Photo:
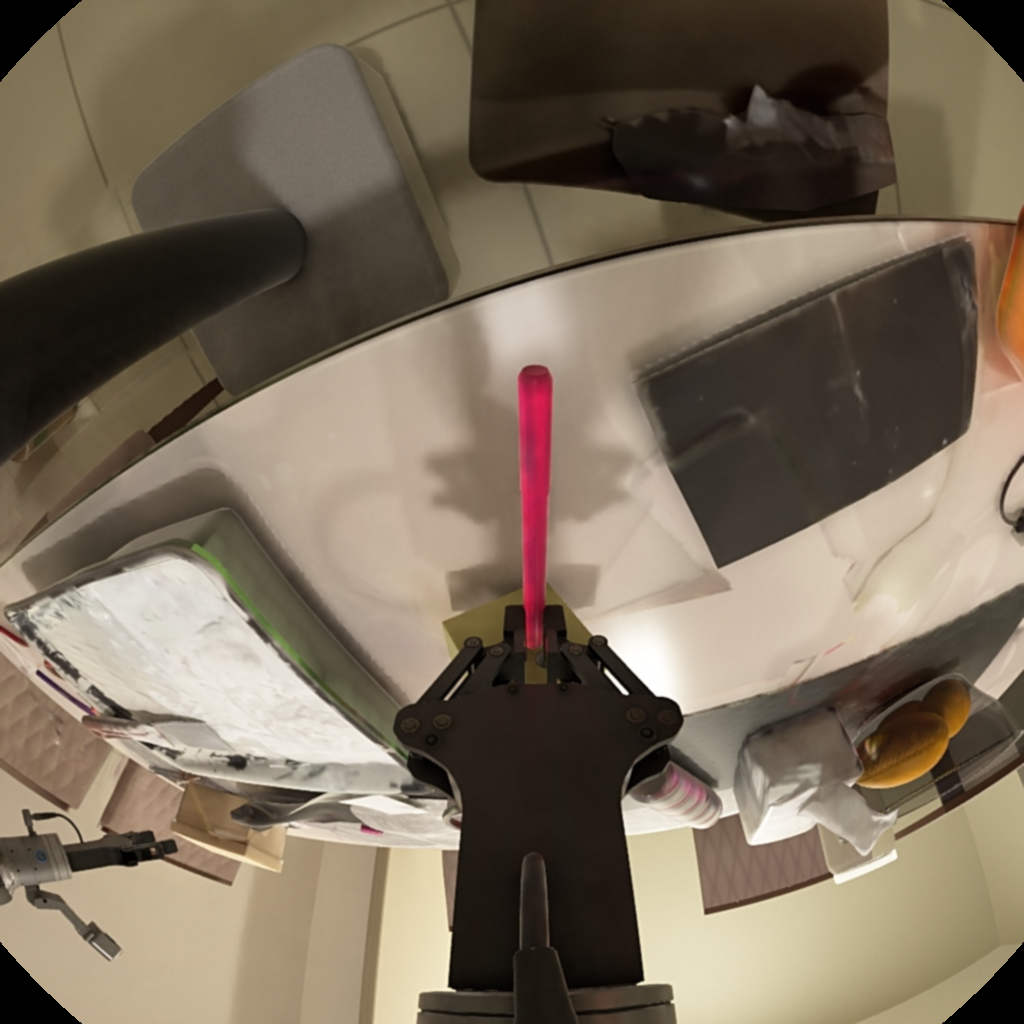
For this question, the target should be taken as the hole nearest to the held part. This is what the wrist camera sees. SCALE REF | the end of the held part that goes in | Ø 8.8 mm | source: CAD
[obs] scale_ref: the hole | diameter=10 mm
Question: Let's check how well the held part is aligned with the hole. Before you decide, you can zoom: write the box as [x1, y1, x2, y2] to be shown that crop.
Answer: [490, 590, 590, 690]
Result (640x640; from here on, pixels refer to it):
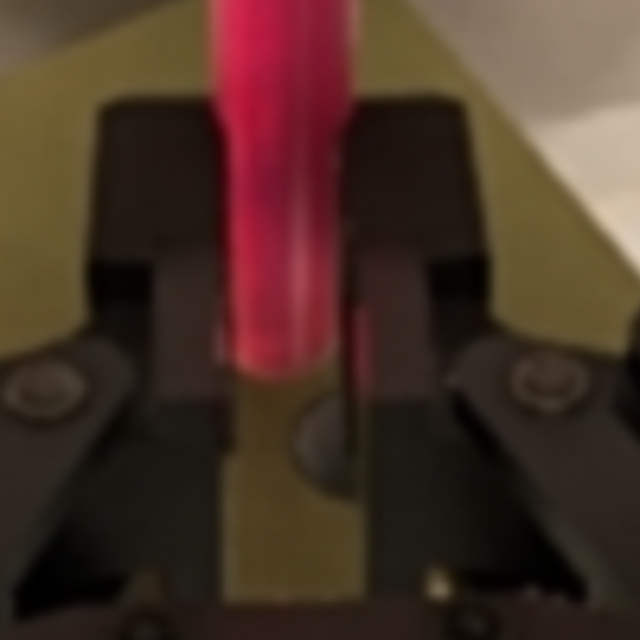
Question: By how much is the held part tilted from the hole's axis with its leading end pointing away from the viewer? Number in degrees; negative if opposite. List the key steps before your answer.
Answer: If it were straight, the held part would be seen about 36° from end-on
It's seen about 32° from end-on
Its rear end leans 36 - 32 = 4° toward the viewer, so its leading end points away from the viewer
So: 4
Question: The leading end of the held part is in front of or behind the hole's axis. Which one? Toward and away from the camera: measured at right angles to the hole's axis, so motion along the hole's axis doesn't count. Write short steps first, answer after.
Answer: Leading end at (280, 341), hole at (364, 442)
Gap along the axis ≈ 8.3 mm
Pushed straight in, it lands at (279, 405)
Its miss has a component of 35.1 px away from the viewer
Scale that way ≈ 11.03 px/mm
Offset = 35.1 / 11.03 = 3.2 mm
So: behind
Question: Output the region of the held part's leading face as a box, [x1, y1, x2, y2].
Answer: [223, 294, 336, 388]
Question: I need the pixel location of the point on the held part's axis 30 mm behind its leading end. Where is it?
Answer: (283, 96)
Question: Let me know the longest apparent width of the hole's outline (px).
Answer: 135 px
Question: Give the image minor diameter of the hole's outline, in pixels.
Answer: 110 px
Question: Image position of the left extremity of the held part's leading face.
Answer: (223, 339)
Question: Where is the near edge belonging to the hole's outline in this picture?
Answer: (363, 499)
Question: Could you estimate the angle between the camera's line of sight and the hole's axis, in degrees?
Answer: 34°
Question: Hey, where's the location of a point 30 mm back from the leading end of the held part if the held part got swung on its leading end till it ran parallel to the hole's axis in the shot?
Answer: (284, 72)
